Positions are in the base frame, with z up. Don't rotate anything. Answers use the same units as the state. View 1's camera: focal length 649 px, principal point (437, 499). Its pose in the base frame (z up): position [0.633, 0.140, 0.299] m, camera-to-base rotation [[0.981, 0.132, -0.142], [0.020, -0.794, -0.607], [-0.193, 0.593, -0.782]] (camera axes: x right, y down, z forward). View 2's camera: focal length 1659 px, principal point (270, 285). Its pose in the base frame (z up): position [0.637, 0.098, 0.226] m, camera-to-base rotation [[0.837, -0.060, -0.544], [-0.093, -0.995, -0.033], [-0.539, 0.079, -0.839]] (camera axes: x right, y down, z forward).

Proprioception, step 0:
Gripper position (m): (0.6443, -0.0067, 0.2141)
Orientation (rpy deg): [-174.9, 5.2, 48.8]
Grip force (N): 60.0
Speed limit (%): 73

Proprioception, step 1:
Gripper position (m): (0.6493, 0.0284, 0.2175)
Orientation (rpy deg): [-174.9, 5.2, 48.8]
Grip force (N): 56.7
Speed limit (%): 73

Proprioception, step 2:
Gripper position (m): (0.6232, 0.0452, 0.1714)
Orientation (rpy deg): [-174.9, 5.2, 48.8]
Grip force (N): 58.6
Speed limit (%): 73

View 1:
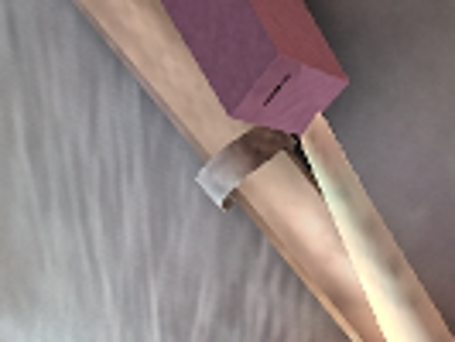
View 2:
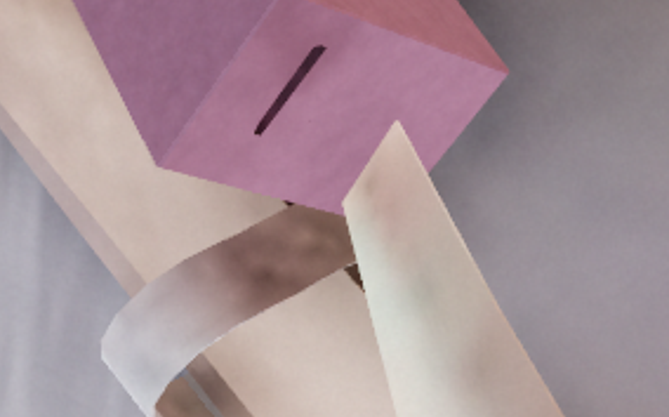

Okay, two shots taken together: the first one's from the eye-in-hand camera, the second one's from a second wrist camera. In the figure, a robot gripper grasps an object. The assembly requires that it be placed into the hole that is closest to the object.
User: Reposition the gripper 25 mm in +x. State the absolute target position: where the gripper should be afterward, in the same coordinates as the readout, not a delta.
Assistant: (0.6482, 0.0452, 0.1714)

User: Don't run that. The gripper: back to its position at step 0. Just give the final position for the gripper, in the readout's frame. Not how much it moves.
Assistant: (0.6443, -0.0067, 0.2141)

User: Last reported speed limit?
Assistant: 73%
